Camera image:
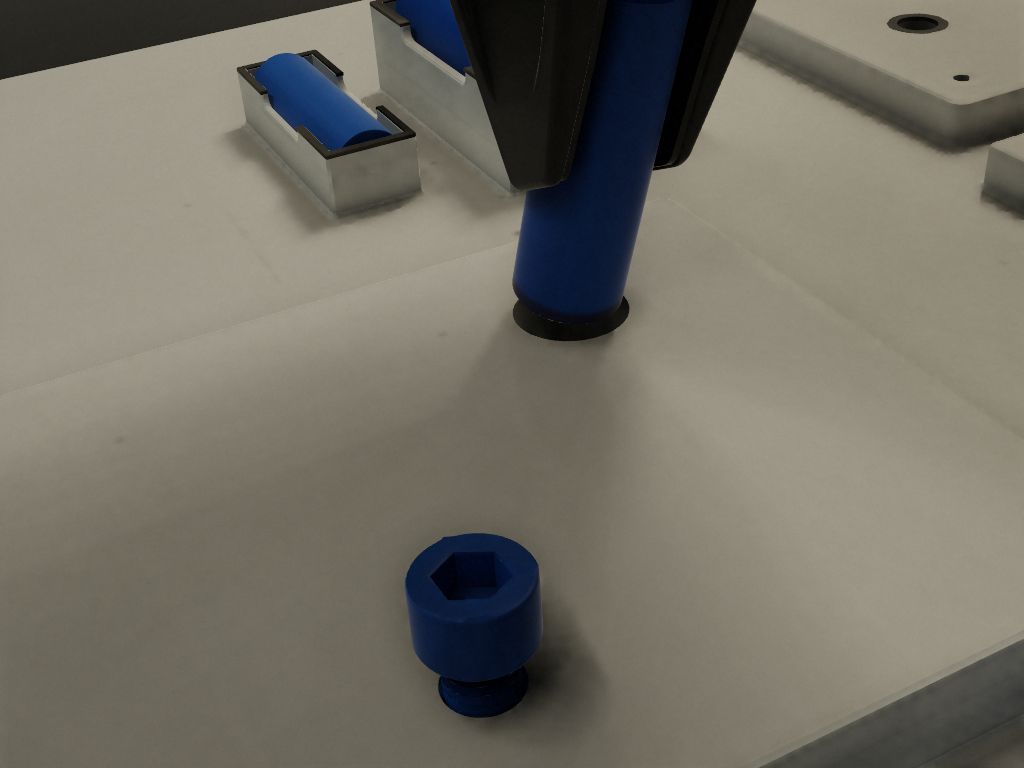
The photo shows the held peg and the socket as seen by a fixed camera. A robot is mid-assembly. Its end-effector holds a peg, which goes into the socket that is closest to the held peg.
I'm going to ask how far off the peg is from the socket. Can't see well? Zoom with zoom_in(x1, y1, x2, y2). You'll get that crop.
zoom_in(330, 0, 860, 530)
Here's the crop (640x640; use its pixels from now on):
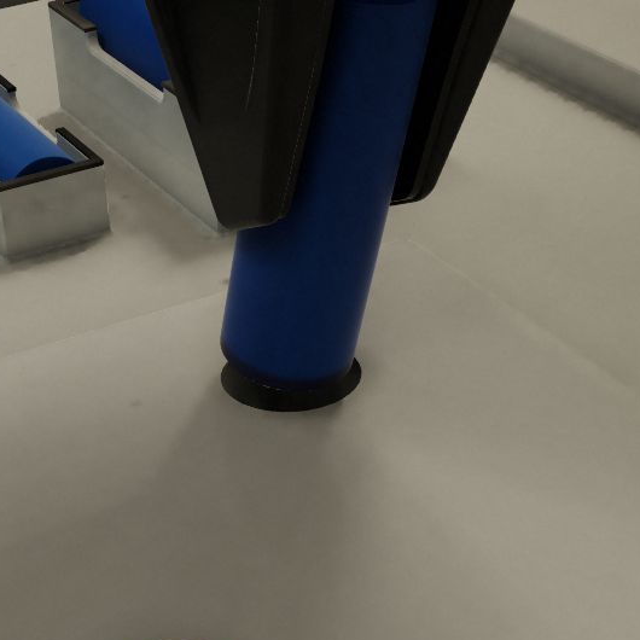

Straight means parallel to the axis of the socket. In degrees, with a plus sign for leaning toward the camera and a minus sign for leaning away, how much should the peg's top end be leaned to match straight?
-9°

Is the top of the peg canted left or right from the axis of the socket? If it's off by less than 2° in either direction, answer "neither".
Right

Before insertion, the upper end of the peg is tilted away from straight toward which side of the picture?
Right
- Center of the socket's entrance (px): (290, 373)
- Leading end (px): (286, 350)
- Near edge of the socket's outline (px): (292, 410)
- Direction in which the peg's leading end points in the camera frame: [-0.13, 0.72, 0.68]
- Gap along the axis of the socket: 3 mm
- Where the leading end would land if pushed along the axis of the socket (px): (287, 373)
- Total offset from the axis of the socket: 0 mm
